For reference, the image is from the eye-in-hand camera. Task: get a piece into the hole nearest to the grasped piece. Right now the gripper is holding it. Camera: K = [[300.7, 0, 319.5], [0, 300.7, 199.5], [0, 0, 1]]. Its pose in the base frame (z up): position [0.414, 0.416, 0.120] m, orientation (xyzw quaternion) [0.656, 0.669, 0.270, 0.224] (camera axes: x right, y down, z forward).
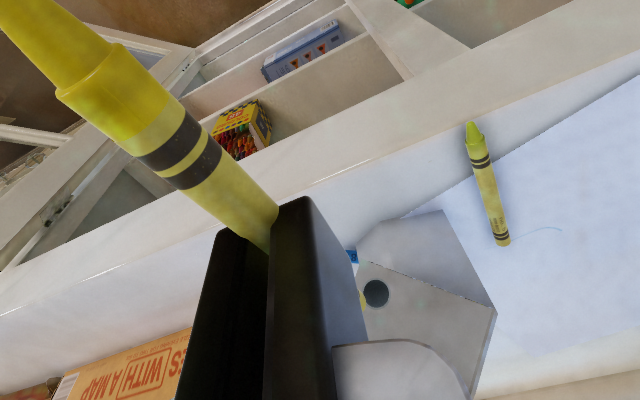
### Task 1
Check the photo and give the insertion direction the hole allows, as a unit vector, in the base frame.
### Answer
[0.76, 0.55, -0.36]
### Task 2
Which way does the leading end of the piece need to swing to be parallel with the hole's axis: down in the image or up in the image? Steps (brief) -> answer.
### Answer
Leading end at [353, 303]
50 mm back along its center line: [265, 225]
If it were straight, that would be at [232, 287]
The difference has a component of 66.6 px up in the image
At about 5.96 px/mm, that's 66.6 / 5.96 = 11.2 mm
Its rear end leans asin(11.2 / 50) = 13° that way, so its leading end points down in the image
Final answer: up
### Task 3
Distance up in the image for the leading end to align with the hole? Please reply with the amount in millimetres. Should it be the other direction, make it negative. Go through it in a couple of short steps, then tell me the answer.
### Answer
Leading end at [353, 303], hole at [375, 293]
Gap along the axis ≈ 15.3 mm
Pushed straight in, it lands at [371, 306]
Its miss has a component of 13.2 px down in the image
Scale that way ≈ 3.05 px/mm
Offset = 13.2 / 3.05 = 4.3 mm
Final answer: 4.3
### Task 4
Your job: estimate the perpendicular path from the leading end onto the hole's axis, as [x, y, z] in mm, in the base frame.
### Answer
[-2.7, 1.6, -3.2]
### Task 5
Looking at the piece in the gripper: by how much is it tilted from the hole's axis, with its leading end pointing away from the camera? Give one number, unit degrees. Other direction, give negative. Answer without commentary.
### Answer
3
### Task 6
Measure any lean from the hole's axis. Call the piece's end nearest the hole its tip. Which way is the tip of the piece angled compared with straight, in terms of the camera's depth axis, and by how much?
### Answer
Away from the camera, 3°
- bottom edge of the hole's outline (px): [374, 307]
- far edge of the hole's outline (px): [363, 291]
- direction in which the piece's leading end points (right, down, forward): [0.40, 0.53, 0.75]
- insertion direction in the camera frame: [0.50, 0.33, 0.80]
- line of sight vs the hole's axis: 20°
